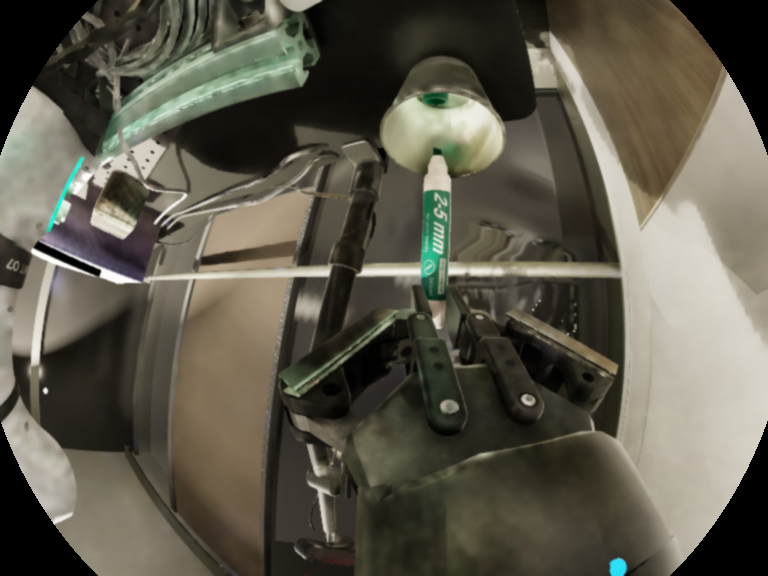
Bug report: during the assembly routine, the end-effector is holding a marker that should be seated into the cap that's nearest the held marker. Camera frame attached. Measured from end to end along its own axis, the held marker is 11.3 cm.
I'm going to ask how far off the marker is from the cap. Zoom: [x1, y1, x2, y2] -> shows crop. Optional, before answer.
[370, 70, 500, 200]
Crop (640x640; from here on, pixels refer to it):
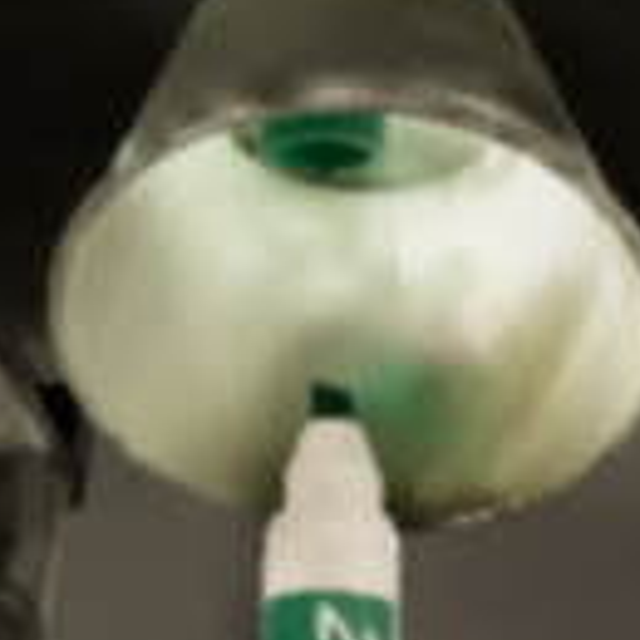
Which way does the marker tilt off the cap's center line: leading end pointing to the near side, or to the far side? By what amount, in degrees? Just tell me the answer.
far side, 13°
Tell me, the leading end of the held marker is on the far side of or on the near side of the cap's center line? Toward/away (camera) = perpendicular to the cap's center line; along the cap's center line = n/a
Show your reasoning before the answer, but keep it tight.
Leading end at [328, 383], cap at [323, 155]
Gap along the axis ≈ 29.7 mm
Pushed straight in, it lands at [324, 172]
Its miss has a component of 17.1 px to the far side
Scale that way ≈ 2.42 px/mm
Offset = 17.1 / 2.42 = 7.1 mm
Final answer: far side
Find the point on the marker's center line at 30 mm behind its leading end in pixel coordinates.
[326, 600]
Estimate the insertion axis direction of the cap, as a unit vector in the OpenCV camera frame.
[-0.01, -0.95, -0.32]
